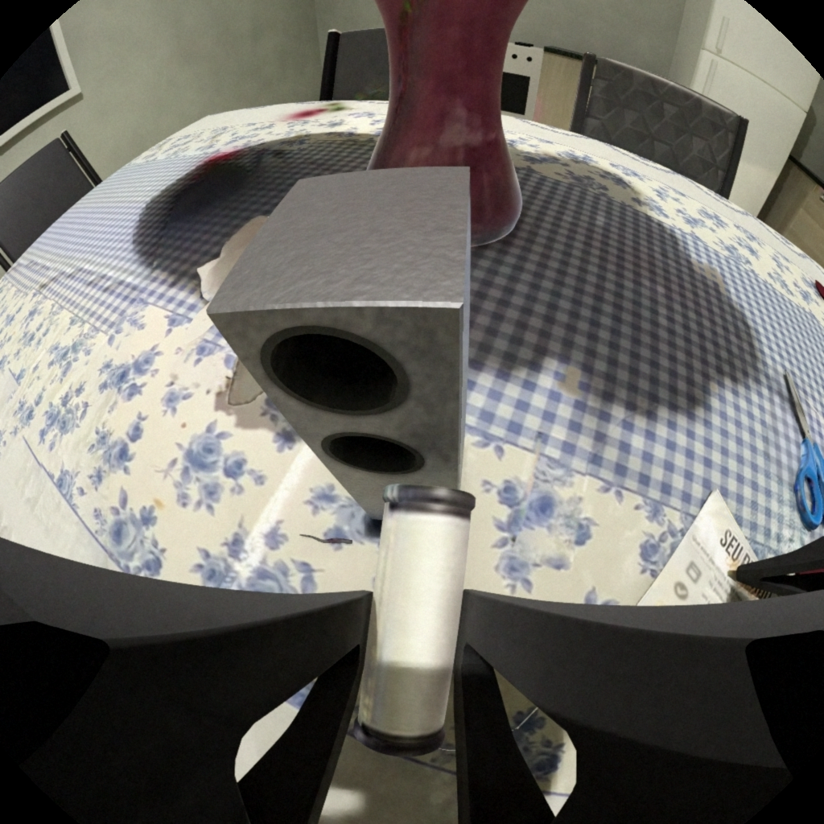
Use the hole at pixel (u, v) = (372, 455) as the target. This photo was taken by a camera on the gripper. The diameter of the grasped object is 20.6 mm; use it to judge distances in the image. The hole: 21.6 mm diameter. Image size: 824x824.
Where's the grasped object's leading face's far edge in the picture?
(425, 497)
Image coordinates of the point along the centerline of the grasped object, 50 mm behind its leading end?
(403, 703)
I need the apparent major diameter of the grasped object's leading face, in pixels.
92 px
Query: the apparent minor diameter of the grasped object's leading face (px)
13 px
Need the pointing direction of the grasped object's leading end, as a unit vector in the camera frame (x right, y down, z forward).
[0.12, -0.93, 0.34]
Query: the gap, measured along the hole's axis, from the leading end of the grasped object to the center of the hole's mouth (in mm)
8 mm
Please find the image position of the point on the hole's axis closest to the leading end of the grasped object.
(366, 486)
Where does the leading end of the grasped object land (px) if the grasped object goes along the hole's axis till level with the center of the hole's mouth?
(433, 460)
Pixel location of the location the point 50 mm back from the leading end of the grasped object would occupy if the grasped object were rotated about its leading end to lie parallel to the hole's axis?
(398, 715)
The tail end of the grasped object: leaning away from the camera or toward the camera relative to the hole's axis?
away
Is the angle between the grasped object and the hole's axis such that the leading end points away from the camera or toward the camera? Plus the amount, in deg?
toward, 8.5 degrees
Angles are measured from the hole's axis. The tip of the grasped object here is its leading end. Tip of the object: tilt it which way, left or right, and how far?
1.5° to the right
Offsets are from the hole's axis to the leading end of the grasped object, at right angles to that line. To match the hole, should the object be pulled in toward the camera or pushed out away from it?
Pushed out
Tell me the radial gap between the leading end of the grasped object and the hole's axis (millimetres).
15 mm
